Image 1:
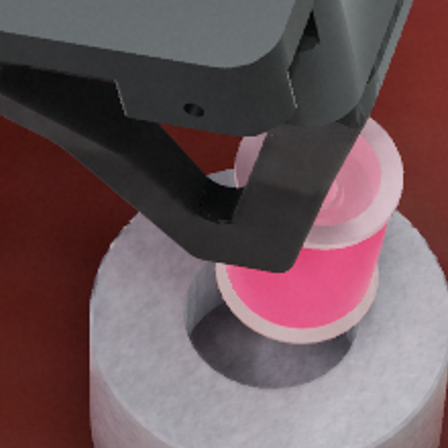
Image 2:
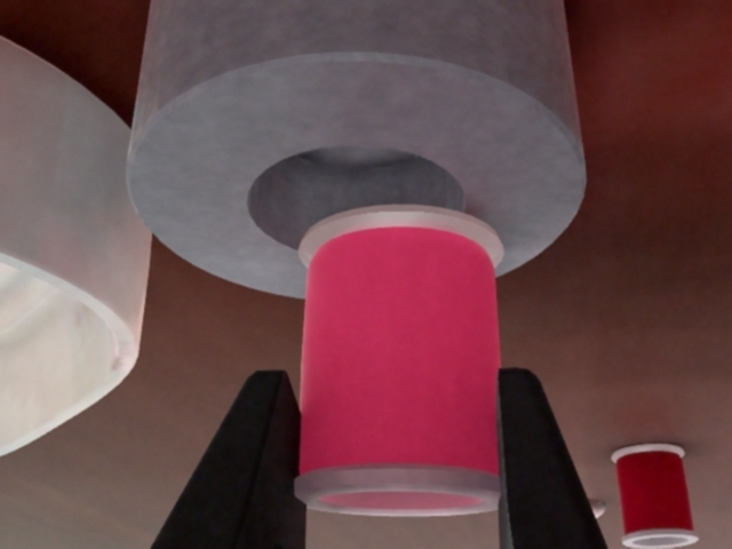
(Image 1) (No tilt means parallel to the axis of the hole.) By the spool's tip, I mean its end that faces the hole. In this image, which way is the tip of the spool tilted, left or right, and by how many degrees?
Left, 4.6 degrees
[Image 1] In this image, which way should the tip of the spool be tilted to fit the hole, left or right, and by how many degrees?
Right, 4.6 degrees
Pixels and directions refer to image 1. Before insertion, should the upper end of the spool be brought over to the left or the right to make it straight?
left
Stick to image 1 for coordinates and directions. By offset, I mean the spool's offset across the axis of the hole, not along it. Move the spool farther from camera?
No
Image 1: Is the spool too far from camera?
Yes
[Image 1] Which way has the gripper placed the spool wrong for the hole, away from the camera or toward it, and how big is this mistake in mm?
Away from the camera, 4 mm.
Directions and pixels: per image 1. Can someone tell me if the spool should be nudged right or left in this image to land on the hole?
It should be nudged left.
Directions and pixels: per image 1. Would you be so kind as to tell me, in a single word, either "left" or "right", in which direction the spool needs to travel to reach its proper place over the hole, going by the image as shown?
left
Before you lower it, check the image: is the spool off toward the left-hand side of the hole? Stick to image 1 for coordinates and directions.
No
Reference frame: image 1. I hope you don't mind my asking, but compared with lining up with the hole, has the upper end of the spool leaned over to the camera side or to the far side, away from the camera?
Camera side
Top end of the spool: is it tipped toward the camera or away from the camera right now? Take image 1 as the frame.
toward
